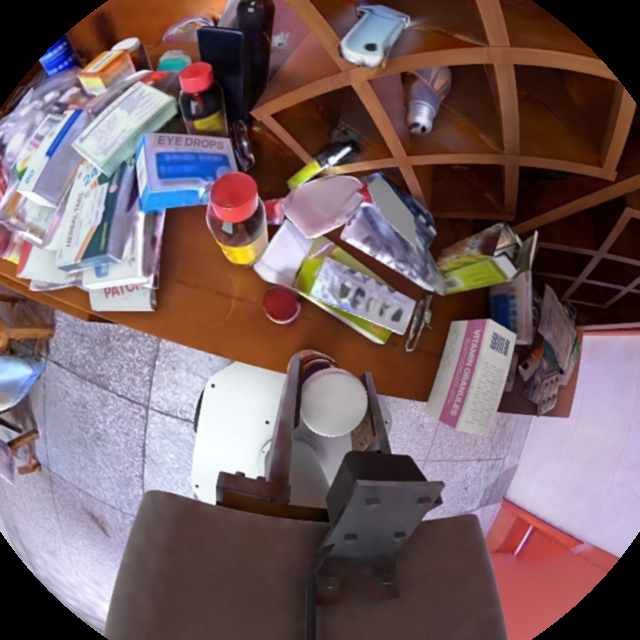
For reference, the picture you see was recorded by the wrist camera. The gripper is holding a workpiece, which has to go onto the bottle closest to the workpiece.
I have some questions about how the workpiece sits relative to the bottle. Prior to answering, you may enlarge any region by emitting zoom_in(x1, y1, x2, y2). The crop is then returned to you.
zoom_in(270, 350, 380, 460)
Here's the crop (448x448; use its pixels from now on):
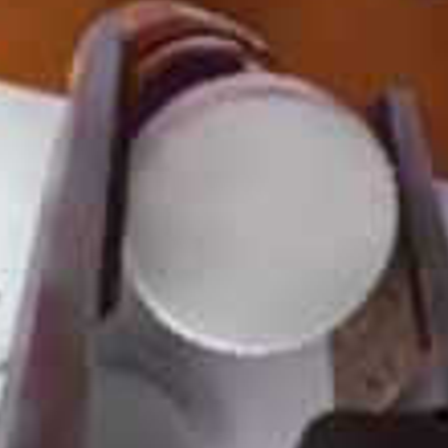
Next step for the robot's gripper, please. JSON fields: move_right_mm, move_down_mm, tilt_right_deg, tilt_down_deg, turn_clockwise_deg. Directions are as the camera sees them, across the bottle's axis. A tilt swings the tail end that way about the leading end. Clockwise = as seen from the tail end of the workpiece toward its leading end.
{"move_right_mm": 0.9, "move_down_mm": -3.6, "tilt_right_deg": 1, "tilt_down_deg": -2, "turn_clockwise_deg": 0}
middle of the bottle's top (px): (210, 136)
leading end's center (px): (248, 203)
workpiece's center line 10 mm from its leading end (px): (264, 225)
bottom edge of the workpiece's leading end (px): (246, 326)
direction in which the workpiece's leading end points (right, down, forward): [-0.17, 0.01, 0.99]
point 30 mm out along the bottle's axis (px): (254, 177)
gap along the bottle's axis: 30.5 mm
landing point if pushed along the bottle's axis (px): (205, 158)
